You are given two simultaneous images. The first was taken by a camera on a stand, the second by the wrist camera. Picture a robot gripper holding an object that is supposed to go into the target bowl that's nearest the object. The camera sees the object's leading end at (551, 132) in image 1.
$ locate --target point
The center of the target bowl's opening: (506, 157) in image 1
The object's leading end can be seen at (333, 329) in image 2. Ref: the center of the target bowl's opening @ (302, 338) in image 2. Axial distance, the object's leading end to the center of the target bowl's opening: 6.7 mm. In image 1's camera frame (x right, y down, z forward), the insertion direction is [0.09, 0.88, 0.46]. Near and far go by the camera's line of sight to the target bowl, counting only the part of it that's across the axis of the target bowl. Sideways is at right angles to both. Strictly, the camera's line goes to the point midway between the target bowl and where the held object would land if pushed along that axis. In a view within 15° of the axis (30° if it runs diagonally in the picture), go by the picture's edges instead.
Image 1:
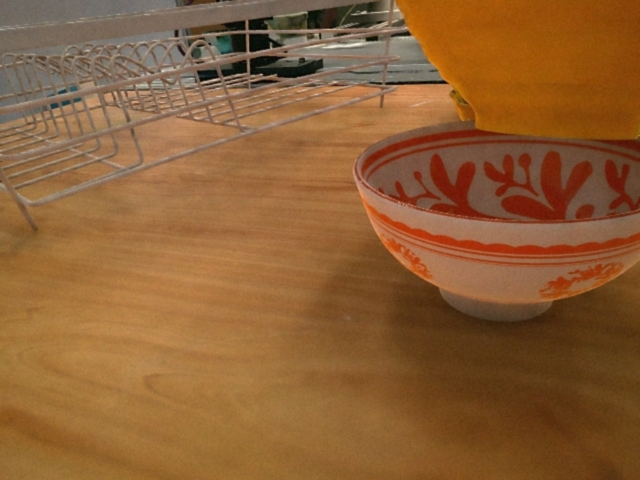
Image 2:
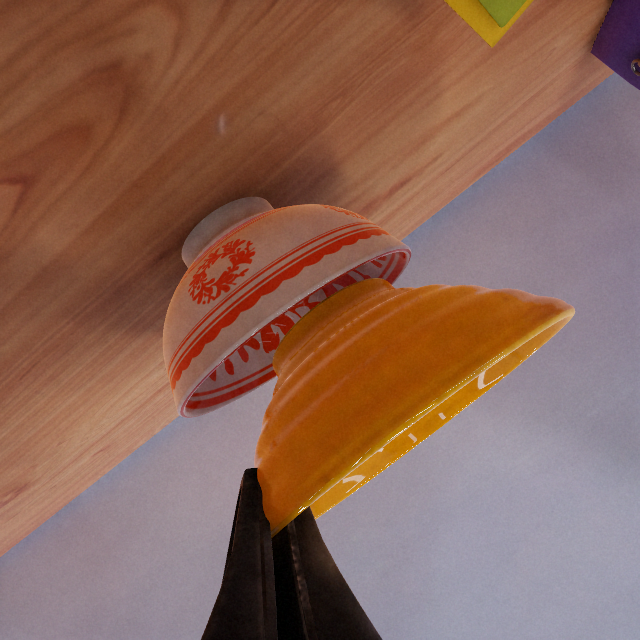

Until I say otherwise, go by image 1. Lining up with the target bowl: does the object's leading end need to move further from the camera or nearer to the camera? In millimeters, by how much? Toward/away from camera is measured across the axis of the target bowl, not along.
nearer, 12.3 mm
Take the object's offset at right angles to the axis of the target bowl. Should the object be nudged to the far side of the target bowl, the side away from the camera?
No
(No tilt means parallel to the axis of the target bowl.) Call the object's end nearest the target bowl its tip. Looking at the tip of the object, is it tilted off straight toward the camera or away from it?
Toward
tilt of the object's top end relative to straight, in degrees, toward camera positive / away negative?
-12.0°
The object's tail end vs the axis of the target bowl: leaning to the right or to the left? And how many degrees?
right, 2.7°
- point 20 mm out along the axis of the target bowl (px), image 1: (511, 103)
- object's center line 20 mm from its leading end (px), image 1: (561, 76)
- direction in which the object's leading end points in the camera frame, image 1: [-0.04, 0.95, 0.30]
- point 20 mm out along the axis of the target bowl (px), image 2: (330, 376)
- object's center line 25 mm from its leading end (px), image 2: (372, 379)
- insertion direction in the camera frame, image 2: [-0.58, -0.79, 0.18]
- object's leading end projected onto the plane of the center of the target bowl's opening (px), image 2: (323, 315)
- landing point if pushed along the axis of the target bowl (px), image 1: (549, 149)
